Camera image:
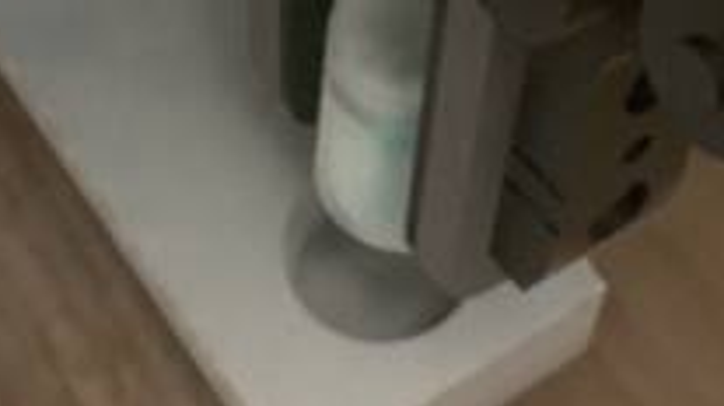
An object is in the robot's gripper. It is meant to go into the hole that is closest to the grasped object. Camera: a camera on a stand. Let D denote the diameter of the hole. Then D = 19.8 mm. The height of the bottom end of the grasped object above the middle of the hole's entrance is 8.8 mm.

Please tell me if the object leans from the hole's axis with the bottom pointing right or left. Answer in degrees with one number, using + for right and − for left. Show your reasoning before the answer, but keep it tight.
Bottom at x=413, y=173
10 mm back along its center line: x=418, y=102
If it were straight, that would be at x=413, y=128
The difference has a component of 5.2 px right
At about 11.2 px/mm, that's 5.2 / 11.2 = 0.5 mm
Its rear end leans asin(0.5 / 10) = 3° that way, so its bottom points left
So: -3

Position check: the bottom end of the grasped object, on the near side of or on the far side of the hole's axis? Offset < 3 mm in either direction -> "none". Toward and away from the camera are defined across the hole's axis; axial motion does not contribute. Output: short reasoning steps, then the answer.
Bottom at x=413, y=173, hole at x=381, y=247
Gap along the axis ≈ 8.8 mm
Pushed straight in, it lands at x=412, y=208
Its miss has a component of 38.5 px to the far side
Scale that way ≈ 9.51 px/mm
Offset = 38.5 / 9.51 = 4.0 mm
So: Far side

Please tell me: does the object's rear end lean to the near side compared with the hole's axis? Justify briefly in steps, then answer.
If it were straight, the object would be seen about 23° from end-on
It's seen about 39° from end-on
Its rear end leans 39 - 23 = 16° to the far side, so its bottom points to the near side
So: No

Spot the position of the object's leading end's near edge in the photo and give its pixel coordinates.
x=416, y=253

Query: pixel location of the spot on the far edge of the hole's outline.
x=380, y=153

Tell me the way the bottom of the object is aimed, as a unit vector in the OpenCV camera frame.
[-0.02, 0.47, 0.88]
